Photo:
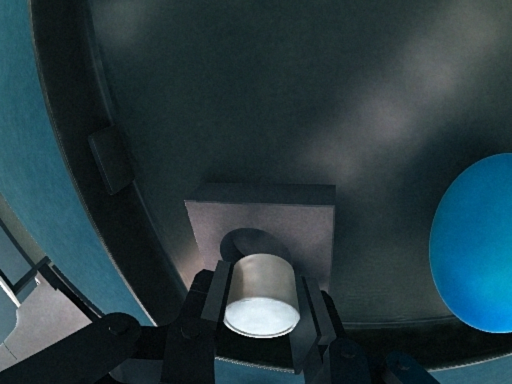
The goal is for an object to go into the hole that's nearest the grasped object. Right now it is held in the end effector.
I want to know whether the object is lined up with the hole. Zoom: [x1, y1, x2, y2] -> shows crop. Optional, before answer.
[190, 210, 360, 380]
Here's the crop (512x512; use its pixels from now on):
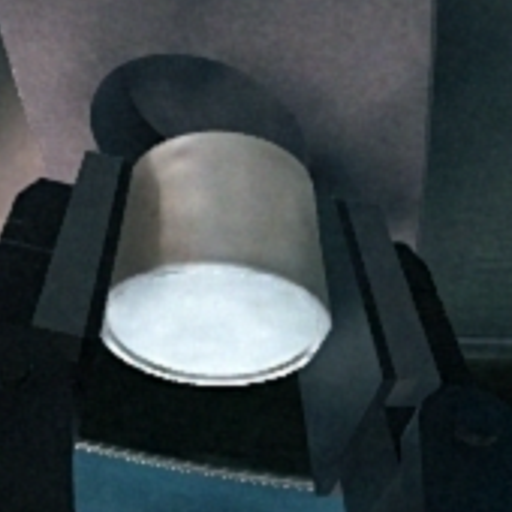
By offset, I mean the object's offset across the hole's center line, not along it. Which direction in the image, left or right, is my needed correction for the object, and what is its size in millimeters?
Left, 6.2 mm
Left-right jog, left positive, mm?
6.2 mm
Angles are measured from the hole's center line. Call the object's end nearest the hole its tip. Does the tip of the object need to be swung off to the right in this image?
Yes.
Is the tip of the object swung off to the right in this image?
No.
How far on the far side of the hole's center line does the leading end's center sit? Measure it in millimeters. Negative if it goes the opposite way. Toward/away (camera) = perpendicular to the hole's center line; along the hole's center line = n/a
2.2
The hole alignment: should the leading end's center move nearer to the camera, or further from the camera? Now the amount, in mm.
2.2 mm nearer
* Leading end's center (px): (220, 196)
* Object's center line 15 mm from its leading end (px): (215, 277)
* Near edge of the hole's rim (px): (225, 64)
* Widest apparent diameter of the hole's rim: 227 px
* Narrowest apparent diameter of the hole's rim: 156 px
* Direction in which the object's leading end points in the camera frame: [0.06, -0.49, 0.87]
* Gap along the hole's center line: 5.7 mm
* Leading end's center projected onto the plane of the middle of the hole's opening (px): (229, 169)
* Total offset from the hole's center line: 6.6 mm
